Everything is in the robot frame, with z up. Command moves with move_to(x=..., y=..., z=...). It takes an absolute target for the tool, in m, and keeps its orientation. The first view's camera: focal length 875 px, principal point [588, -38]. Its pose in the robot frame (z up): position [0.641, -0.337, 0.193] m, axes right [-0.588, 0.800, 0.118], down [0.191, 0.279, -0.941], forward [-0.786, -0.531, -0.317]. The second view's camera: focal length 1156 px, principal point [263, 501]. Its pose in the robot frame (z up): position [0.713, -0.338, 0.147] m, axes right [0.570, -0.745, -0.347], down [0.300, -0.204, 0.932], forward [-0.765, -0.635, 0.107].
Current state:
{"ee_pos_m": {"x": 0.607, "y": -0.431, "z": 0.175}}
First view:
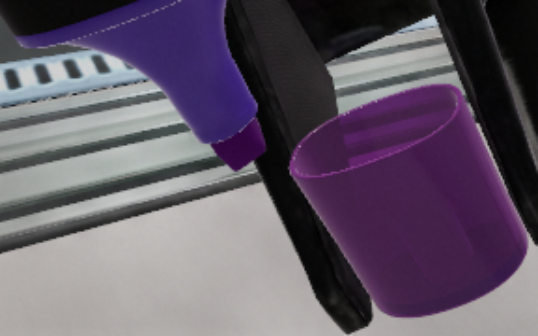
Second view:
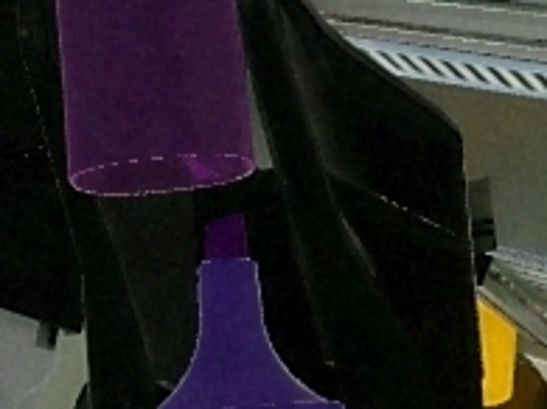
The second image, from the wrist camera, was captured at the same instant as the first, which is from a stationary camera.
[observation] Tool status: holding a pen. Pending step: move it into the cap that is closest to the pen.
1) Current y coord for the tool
-0.431 m
